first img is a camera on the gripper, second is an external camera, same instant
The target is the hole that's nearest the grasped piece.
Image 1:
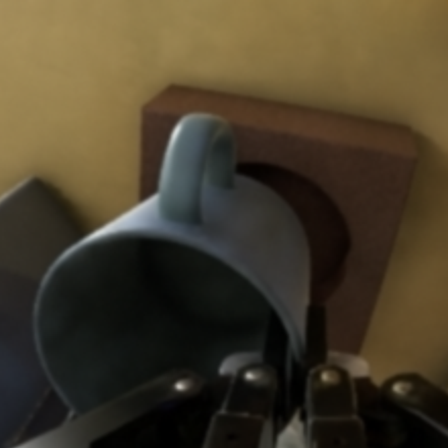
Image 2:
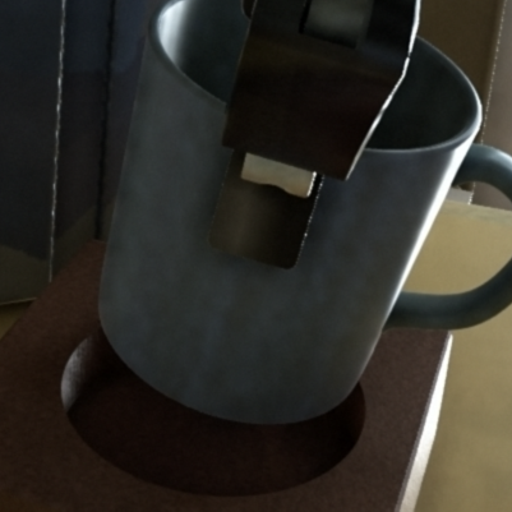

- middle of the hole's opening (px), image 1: [258, 246]
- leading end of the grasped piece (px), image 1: [222, 255]
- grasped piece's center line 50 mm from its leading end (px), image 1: [193, 307]
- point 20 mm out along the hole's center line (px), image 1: [249, 270]
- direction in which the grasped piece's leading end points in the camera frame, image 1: [0.22, -0.26, 0.94]
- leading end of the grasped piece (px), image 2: [230, 326]
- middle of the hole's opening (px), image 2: [213, 389]
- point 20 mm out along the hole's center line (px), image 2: [219, 328]
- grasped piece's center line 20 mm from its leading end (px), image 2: [247, 270]
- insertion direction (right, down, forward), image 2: [-0.07, 0.93, 0.36]
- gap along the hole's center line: 11.7 mm
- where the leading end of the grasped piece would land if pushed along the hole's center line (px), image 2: [226, 360]
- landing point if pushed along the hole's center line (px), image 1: [229, 241]
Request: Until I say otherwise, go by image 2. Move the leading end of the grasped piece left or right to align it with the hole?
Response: left
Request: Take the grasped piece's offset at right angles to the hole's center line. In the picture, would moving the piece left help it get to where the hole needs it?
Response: Yes
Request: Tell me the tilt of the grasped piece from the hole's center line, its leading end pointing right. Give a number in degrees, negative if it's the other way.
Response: -10
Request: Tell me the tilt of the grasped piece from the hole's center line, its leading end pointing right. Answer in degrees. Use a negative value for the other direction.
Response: -10
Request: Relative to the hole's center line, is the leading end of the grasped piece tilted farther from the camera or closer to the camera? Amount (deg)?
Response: farther, 4°
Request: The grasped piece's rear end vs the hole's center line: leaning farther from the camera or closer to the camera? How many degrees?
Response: closer, 4°
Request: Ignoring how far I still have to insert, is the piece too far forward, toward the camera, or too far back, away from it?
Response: It's too far back.
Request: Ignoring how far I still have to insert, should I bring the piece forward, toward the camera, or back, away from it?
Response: I should bring it forward.
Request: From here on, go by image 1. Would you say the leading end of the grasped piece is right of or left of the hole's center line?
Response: left
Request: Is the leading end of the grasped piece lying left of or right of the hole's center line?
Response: left
